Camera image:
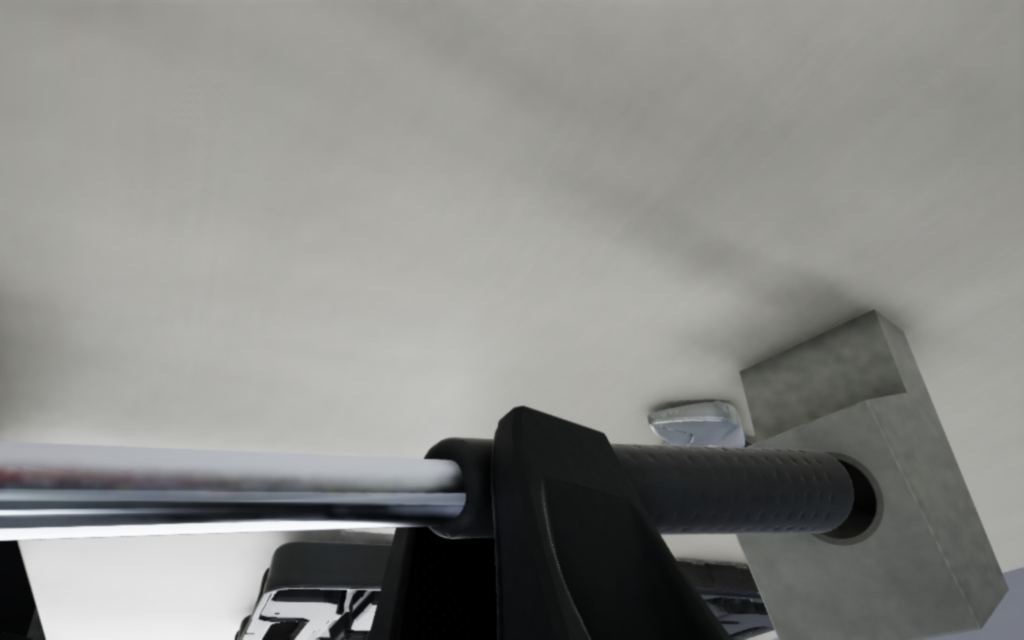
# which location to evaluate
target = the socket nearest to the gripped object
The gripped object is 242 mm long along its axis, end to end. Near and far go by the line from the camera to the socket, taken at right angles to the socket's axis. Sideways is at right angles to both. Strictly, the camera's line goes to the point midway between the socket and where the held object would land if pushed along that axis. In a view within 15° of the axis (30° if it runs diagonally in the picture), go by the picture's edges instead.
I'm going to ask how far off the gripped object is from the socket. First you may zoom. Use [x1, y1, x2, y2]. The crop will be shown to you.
[660, 290, 1010, 640]
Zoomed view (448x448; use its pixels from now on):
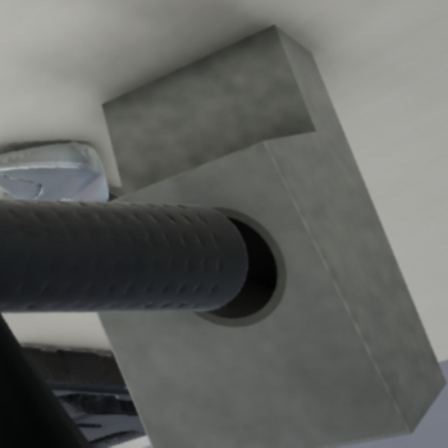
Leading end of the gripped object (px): (198, 257)
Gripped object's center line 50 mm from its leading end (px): (73, 255)
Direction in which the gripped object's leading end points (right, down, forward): [0.73, 0.16, 0.66]
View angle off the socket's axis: 22 degrees
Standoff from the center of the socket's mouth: 17 mm
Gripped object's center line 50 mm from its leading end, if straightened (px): (95, 299)
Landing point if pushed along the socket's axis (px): (226, 246)
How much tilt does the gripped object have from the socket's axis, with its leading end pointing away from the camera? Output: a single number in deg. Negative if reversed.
0
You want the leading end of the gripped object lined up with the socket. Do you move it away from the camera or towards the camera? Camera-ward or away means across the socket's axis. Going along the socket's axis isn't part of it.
Away
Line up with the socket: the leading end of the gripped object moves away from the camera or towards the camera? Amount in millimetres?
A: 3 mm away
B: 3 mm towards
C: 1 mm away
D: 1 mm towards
A
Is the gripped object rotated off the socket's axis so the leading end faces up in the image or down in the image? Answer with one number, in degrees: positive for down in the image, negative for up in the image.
+10
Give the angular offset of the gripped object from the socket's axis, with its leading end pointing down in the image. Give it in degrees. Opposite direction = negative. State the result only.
+10
